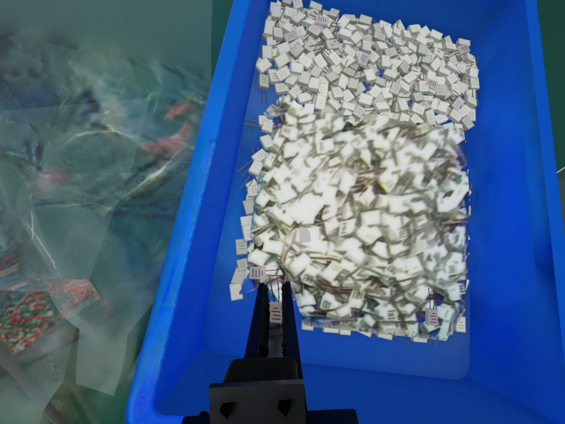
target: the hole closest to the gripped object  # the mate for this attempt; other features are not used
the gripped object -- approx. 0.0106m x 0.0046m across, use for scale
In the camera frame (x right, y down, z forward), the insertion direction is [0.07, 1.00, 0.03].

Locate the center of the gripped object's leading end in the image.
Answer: (277, 321)

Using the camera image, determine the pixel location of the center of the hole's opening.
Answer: (272, 327)

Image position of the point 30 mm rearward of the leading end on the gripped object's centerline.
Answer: (274, 282)

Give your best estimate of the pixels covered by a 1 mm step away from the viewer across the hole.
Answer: 0.7

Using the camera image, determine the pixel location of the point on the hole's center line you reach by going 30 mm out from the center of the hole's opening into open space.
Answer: (269, 287)

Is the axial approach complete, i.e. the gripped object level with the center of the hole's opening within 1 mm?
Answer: No

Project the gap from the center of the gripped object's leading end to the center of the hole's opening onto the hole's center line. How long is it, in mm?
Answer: 3 mm

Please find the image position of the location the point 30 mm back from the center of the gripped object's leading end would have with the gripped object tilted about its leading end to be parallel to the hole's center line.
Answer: (274, 281)

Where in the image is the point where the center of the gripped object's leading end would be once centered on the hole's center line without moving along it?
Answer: (271, 323)

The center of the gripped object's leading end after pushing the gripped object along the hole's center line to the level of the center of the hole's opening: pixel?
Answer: (277, 325)

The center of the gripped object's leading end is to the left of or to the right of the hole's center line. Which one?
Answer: Right

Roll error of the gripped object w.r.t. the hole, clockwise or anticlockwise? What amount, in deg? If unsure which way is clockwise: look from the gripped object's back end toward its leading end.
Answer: Unclear from this view: somewhere between 48° clockwise and 15° clockwise. I'd look again from closer, or from another side.

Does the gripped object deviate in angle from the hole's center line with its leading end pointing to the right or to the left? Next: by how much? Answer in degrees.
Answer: 0°

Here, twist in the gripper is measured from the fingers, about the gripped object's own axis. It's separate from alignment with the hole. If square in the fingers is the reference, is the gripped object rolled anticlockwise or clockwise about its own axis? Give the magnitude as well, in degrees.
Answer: Hard to tell from this view: somewhere between 21° clockwise and 12° anticlockwise. I'd look again from closer, or from another side.

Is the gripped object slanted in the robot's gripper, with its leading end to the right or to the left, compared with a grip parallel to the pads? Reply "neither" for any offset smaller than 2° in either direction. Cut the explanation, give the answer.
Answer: neither
